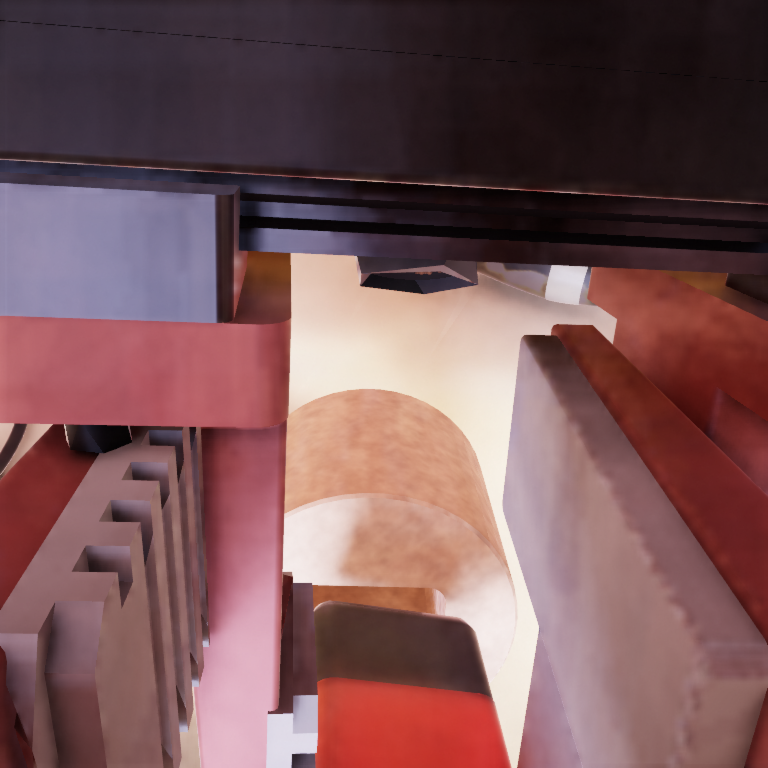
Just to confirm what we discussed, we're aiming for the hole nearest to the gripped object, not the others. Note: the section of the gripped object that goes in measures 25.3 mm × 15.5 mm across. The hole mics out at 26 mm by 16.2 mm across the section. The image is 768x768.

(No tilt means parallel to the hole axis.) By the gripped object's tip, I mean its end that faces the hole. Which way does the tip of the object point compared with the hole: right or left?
Left
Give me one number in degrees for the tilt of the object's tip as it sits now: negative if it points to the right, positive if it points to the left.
+4°
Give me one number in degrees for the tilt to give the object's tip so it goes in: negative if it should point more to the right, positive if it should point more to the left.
-4°
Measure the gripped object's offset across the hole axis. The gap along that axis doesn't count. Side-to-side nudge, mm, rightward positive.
-2 mm
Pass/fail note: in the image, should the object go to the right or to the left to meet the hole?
To the left
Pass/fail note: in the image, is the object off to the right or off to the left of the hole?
Off to the right
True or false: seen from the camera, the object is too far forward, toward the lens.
True
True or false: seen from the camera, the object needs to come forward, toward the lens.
False
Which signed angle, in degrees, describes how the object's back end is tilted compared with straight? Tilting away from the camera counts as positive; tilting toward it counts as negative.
+5°
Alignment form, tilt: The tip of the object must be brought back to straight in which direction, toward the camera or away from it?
The tip must be brought back 5° away from the camera.
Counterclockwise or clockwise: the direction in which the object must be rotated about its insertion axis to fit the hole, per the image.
counterclockwise
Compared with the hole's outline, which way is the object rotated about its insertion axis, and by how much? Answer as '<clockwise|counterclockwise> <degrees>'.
clockwise 12
